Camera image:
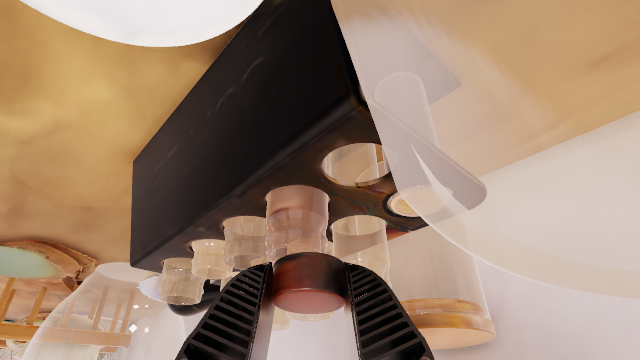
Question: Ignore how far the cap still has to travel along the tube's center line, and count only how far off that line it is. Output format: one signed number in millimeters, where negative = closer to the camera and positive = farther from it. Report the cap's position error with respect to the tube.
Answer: -1.9
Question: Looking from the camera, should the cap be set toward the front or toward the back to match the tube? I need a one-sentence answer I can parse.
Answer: It should be set toward the back.
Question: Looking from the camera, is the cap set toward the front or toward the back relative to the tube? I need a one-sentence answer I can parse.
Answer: It is set toward the front.
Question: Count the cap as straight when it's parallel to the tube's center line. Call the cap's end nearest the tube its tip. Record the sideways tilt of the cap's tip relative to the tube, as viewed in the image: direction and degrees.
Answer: Right, 2°
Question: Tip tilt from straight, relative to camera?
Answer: 5° away from the camera.
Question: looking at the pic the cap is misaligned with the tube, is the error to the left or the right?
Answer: to the right
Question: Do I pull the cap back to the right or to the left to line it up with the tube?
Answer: left
